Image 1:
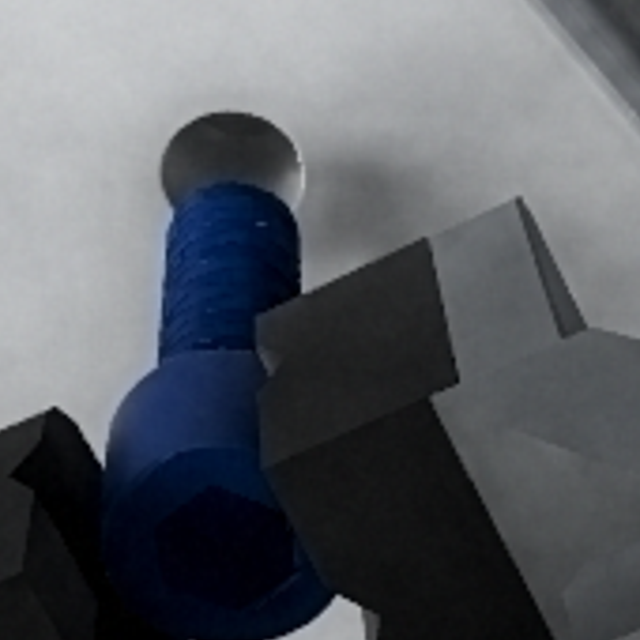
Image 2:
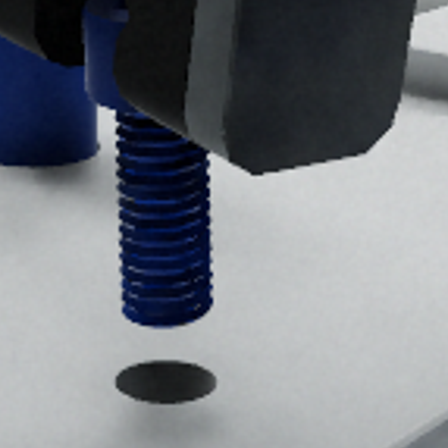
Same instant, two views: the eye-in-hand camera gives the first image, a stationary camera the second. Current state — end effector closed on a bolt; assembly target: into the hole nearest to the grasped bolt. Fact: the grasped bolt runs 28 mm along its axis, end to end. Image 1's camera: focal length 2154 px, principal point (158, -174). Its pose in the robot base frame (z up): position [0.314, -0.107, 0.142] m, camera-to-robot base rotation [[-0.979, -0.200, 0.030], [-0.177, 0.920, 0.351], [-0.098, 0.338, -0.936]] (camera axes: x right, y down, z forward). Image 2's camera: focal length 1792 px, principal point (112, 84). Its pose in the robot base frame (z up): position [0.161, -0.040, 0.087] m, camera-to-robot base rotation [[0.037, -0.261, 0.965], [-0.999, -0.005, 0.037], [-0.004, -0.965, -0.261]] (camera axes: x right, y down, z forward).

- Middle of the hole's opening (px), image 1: (232, 176)
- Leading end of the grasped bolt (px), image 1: (233, 233)
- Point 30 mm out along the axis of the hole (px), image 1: (193, 463)
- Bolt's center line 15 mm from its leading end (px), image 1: (229, 384)
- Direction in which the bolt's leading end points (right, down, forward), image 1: [0.05, -0.38, 0.93]
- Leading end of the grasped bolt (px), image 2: (167, 310)
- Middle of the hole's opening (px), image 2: (166, 380)
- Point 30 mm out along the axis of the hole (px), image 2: (167, 56)
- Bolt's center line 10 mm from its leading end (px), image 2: (164, 204)
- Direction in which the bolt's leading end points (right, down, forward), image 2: [0.04, 0.95, 0.31]
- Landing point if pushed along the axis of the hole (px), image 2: (166, 383)
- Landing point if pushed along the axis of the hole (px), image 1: (240, 177)

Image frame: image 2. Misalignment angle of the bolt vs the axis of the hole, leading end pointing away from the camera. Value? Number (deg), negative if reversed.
3

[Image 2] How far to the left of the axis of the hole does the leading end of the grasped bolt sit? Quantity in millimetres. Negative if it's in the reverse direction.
0

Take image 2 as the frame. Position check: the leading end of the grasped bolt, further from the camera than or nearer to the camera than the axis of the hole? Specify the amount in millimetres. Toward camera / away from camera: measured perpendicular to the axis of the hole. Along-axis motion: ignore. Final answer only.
1 mm nearer

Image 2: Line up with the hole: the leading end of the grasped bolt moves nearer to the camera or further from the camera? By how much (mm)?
1 mm further

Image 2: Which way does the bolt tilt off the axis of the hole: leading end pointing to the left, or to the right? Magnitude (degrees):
2 degrees right

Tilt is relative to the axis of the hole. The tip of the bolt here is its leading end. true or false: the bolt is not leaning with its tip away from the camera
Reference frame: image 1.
true

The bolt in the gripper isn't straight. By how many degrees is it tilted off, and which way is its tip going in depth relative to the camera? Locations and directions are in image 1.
2°, tip toward the camera
